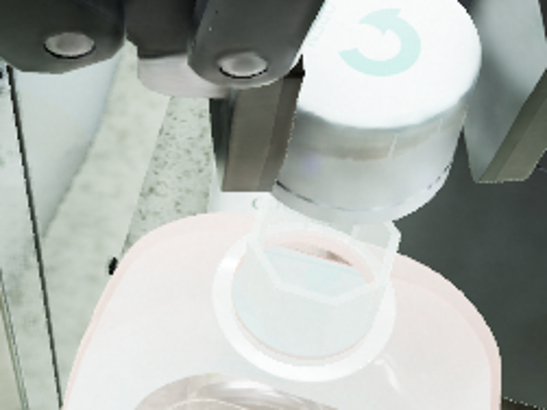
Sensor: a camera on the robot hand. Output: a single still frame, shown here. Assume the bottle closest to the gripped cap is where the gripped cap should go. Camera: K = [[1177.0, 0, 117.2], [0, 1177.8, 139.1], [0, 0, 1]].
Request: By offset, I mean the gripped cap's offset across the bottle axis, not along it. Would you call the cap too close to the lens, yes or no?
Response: No
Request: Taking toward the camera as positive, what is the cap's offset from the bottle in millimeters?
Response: -1.6 mm
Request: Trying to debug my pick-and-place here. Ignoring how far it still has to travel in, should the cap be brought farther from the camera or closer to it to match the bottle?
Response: Closer
